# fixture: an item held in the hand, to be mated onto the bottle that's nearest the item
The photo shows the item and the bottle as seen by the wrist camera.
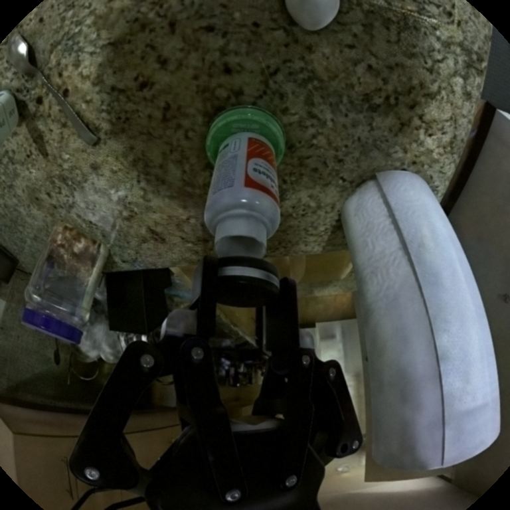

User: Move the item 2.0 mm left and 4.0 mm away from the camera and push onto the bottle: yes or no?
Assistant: No. Swing the item's back end 4° toward the camera, pivoting on its leading end. Then make that move, and slide it straight on.
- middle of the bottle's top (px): (240,250)
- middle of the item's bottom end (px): (242,272)
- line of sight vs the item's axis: 66°
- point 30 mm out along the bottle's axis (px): (237,297)
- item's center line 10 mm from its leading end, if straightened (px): (241,289)
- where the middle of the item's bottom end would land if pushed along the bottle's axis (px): (243,246)
